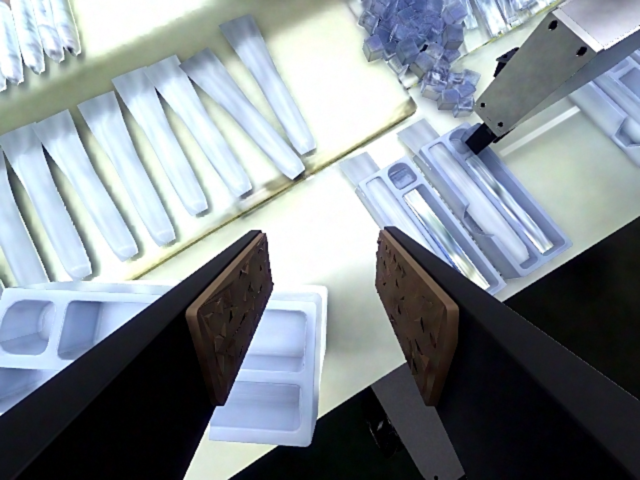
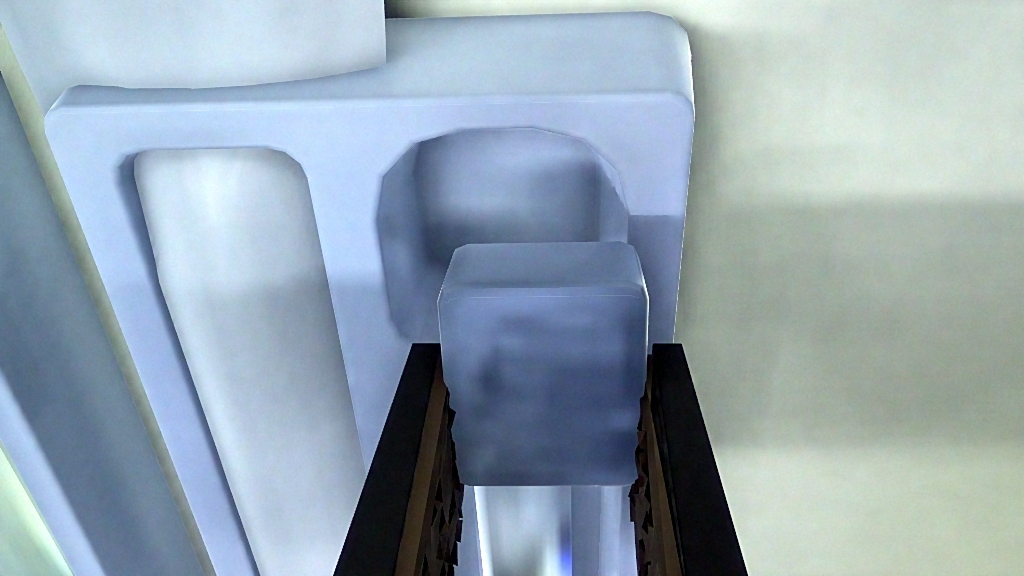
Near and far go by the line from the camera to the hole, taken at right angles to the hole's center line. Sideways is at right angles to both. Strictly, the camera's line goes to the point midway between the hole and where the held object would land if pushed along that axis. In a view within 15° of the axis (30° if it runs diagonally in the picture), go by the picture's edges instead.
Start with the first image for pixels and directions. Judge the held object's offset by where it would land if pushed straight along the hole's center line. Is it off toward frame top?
No
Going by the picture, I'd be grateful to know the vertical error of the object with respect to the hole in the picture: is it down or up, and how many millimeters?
Down, 11.0 mm
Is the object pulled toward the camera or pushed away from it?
pushed
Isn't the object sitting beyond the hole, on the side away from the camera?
Yes
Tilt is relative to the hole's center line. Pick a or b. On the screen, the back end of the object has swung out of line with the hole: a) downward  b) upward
b
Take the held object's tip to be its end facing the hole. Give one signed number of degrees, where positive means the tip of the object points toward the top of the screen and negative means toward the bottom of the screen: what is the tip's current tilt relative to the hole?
-11.3
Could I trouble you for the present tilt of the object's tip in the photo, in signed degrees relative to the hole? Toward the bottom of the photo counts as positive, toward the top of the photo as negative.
+11.3°
